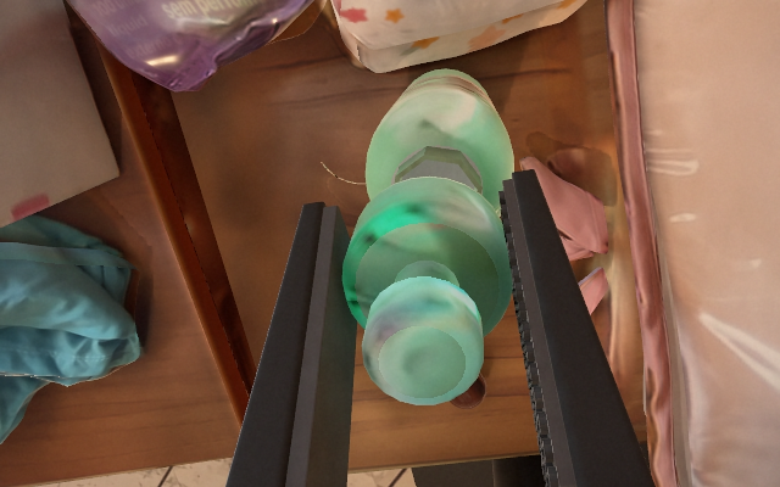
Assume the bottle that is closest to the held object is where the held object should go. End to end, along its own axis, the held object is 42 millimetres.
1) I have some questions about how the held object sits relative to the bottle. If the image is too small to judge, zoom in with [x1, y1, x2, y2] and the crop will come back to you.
[300, 110, 620, 430]
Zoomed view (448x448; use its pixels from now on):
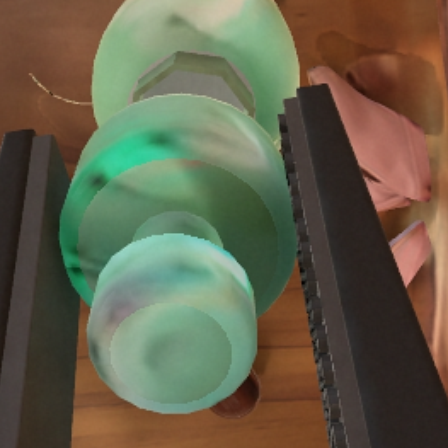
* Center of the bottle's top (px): (190, 125)
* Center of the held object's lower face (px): (180, 195)
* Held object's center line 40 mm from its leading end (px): (171, 344)
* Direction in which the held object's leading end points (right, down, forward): [0.08, -0.42, 0.91]
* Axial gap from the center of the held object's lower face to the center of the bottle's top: 5.33 cm
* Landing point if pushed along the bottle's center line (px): (191, 110)
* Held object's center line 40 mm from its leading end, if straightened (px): (164, 315)
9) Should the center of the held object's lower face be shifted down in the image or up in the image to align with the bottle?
Down
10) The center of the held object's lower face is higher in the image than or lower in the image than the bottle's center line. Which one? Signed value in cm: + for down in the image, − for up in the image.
-0.33
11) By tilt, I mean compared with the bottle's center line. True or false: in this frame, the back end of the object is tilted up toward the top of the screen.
False
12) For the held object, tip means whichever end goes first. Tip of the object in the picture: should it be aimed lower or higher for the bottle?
lower
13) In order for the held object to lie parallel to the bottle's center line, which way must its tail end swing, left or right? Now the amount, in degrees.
Left, 1.2°
